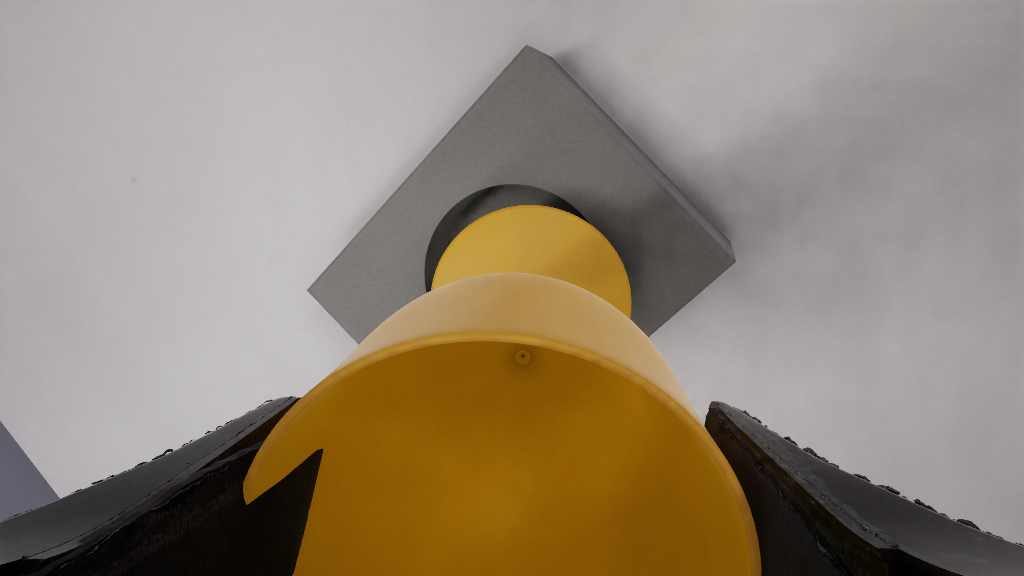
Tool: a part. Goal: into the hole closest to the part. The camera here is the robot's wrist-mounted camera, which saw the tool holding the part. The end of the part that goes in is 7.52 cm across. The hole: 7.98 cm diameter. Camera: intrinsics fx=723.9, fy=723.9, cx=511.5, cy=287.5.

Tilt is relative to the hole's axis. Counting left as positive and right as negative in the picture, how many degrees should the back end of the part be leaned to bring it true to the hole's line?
10°

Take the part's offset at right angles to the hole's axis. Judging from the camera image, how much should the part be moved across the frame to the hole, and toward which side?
13.9 mm toward the left

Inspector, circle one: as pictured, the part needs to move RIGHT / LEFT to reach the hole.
Left

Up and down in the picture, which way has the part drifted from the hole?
Down

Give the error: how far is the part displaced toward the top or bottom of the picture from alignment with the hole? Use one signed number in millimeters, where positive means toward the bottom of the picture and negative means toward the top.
+2.4 mm

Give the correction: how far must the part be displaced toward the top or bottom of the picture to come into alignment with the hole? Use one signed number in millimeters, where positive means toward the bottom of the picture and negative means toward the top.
-2.4 mm
